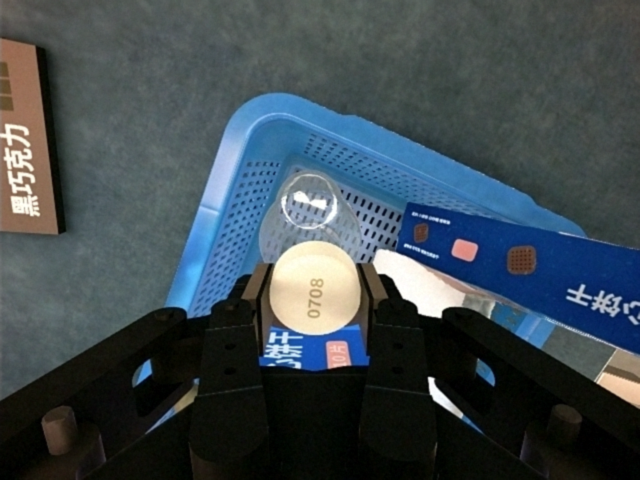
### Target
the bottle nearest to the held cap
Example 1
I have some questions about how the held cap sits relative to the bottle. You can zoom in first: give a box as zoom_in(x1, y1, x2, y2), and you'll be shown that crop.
zoom_in(240, 180, 390, 330)
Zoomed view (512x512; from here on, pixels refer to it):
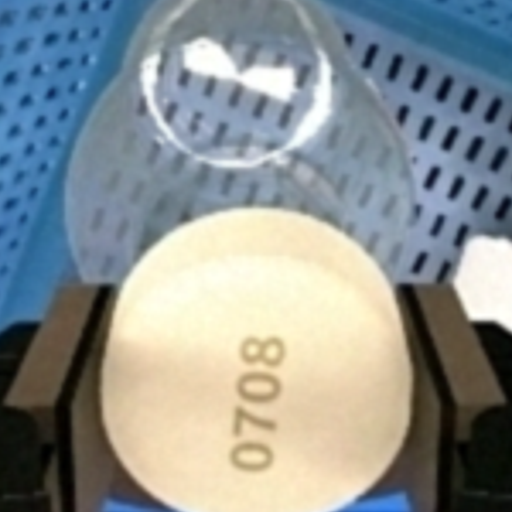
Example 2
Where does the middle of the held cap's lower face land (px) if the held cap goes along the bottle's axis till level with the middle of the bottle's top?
(255, 278)
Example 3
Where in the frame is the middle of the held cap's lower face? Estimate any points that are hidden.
(256, 335)
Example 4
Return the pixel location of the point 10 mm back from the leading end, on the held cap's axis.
(257, 376)
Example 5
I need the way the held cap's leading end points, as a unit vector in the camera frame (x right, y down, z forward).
[-0.01, -0.39, 0.92]
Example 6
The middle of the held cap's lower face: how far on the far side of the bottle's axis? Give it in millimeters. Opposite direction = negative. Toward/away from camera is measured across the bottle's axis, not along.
+0.4
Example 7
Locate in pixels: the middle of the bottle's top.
(242, 275)
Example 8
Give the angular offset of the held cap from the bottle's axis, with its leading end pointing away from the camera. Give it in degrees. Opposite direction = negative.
-7.0
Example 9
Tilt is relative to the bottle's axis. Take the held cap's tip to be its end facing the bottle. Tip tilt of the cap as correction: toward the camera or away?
As correction, the tip should be tilted 7.0° away from the camera.
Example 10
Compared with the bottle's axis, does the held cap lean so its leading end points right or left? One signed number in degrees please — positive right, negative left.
+0.7
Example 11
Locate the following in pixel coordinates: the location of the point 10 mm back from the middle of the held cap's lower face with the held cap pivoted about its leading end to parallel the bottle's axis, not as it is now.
(257, 366)
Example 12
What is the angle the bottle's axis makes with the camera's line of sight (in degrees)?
19.0
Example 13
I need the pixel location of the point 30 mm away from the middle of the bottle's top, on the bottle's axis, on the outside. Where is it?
(242, 357)
